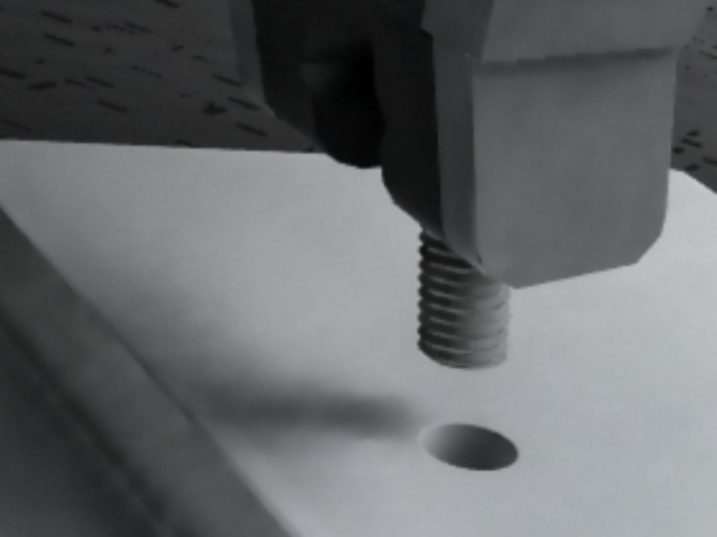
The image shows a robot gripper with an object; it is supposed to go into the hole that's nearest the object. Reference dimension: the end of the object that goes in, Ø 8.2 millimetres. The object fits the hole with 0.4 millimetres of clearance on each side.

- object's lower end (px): (463,352)
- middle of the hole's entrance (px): (469,445)
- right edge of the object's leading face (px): (508,357)
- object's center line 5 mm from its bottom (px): (464,302)
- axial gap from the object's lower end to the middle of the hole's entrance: 0.0085 m
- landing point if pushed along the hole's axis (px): (451,431)
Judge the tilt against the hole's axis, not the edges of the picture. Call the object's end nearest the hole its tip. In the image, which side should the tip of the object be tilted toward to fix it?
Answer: Left
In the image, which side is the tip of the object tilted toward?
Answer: Right
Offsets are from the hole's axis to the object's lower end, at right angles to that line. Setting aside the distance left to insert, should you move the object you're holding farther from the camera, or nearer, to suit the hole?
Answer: Nearer
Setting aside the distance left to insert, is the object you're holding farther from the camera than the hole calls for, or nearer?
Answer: Farther
